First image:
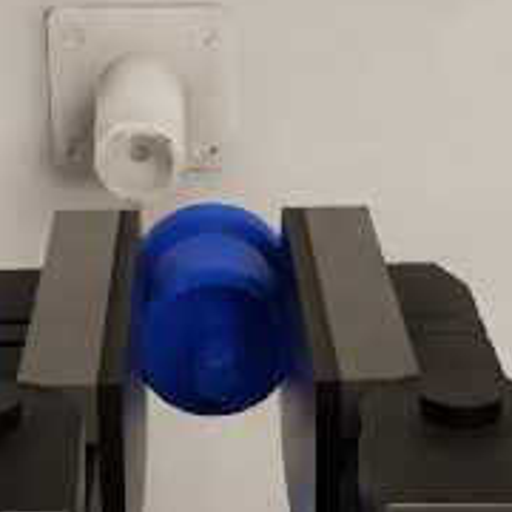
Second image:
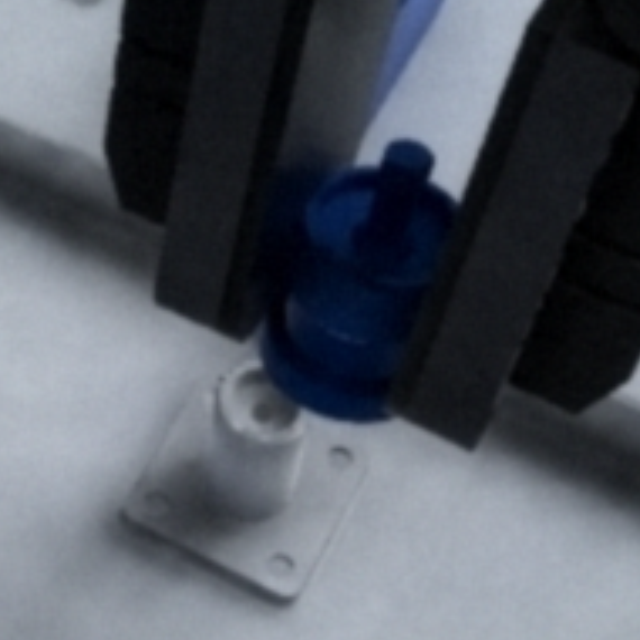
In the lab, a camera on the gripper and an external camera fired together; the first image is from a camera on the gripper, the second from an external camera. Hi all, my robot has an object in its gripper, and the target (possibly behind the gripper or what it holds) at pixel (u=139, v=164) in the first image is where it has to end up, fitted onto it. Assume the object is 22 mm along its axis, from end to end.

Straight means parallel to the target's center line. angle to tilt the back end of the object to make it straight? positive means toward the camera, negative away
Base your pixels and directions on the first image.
-10°
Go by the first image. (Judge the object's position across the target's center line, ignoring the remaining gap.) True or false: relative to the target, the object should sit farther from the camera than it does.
False
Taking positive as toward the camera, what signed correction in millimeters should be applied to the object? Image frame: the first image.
+2.3 mm
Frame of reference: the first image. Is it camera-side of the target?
No.
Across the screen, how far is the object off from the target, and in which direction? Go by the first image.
6.2 mm to the right
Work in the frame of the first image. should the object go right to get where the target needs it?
no
